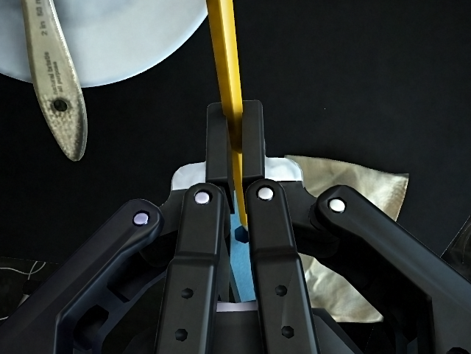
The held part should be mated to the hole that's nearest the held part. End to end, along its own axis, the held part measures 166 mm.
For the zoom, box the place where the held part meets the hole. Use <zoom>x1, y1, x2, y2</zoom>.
<zoom>200, 190, 300, 290</zoom>
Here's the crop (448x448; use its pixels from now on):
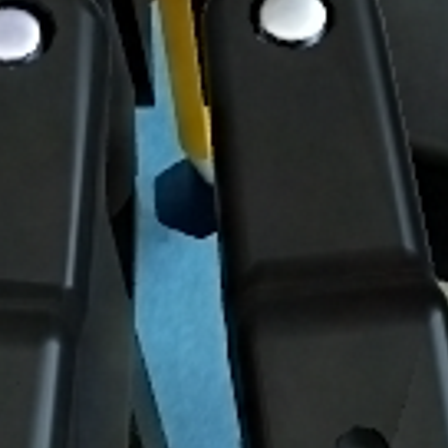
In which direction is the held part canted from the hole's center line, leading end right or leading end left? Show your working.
Leading end at (213, 186)
10 mm back along its center line: (209, 149)
If it were straight, that would be at (214, 148)
The difference has a component of 4.9 px left
At about 8.03 px/mm, that's 4.9 / 8.03 = 0.6 mm
Its rear end leans asin(0.6 / 10) = 3° that way, so its leading end points right
Answer: right
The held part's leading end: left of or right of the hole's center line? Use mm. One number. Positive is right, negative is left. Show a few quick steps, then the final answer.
Leading end at (213, 186), hole at (197, 196)
Gap along the axis ≈ 2.8 mm
Pushed straight in, it lands at (213, 196)
Its miss has a component of 16.7 px right
Scale that way ≈ 7.63 px/mm
Offset = 16.7 / 7.63 = 2.2 mm
Answer: 2.2
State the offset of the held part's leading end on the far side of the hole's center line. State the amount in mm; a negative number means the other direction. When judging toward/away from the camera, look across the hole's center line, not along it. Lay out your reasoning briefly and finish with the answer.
Leading end at (213, 186), hole at (197, 196)
Gap along the axis ≈ 2.8 mm
Pushed straight in, it lands at (213, 196)
Its miss has a component of 0.6 px closer to the camera
Scale that way ≈ 6.89 px/mm
Offset = 0.6 / 6.89 = 0.1 mm
Answer: -0.1
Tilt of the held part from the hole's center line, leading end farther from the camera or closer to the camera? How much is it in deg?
1 deg farther
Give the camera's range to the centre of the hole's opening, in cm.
21.2 cm
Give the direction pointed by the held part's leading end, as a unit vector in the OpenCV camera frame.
[0.09, 0.59, 0.81]
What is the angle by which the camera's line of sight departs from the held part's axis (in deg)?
27
